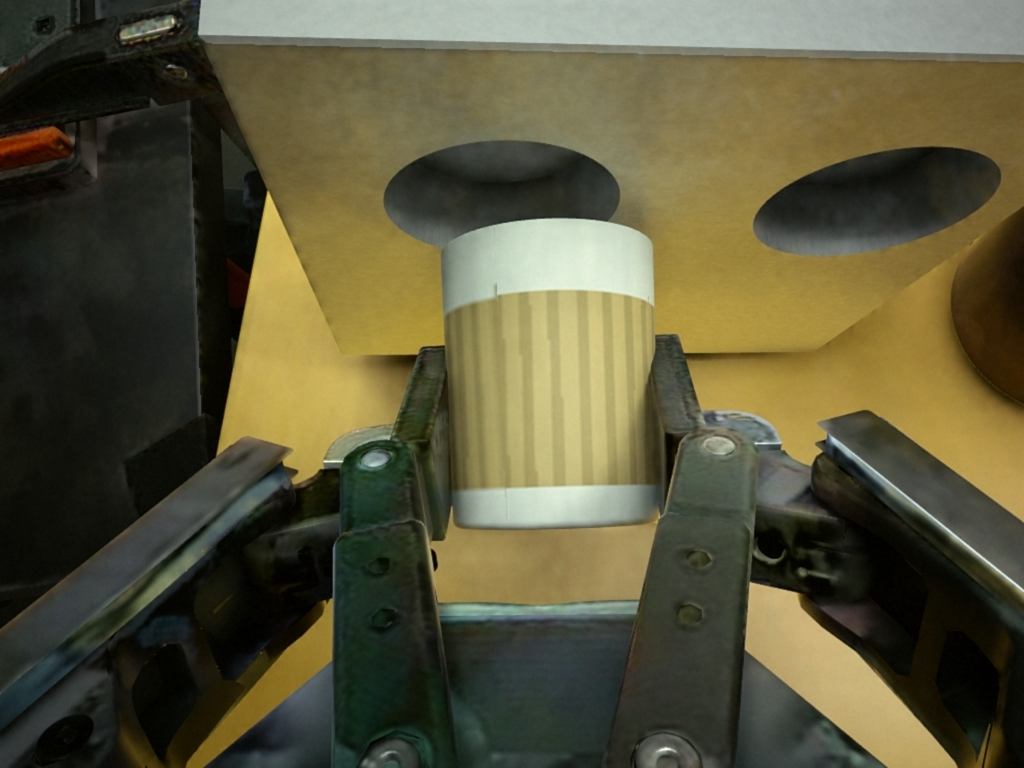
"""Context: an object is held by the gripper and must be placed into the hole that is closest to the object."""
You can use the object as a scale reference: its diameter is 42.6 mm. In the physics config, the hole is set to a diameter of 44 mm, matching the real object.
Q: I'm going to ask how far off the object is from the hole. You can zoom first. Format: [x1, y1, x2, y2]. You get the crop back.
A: [230, 60, 830, 660]
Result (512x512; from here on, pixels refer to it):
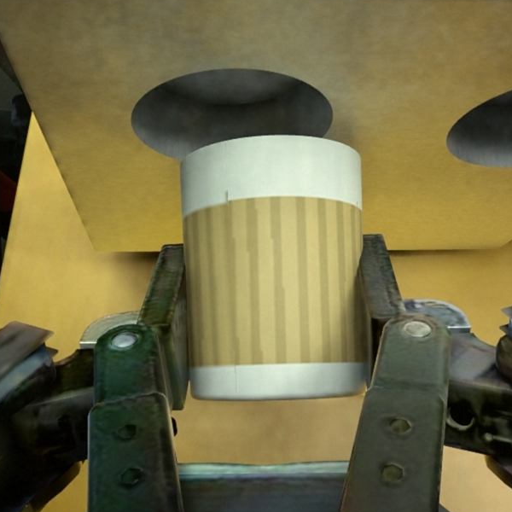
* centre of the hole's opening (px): (232, 124)
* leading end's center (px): (269, 166)
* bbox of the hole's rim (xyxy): [130, 68, 333, 166]
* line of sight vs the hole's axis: 62.2°
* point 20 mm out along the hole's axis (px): (234, 209)
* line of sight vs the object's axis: 72.6°
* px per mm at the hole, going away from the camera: 2.2
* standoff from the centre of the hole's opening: 4.3 mm
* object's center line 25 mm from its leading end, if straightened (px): (274, 267)
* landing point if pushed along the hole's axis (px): (269, 150)
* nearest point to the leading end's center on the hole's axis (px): (232, 141)

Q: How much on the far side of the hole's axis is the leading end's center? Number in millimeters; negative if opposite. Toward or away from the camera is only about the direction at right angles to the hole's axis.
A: 13.6

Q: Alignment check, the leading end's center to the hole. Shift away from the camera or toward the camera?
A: toward

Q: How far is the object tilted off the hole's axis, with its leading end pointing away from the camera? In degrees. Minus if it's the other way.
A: -6.9

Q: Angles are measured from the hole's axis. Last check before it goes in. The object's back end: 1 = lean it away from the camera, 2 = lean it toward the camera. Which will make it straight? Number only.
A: 2

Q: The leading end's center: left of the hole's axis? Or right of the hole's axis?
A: right

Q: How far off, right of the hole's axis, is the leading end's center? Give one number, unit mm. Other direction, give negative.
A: 8.2
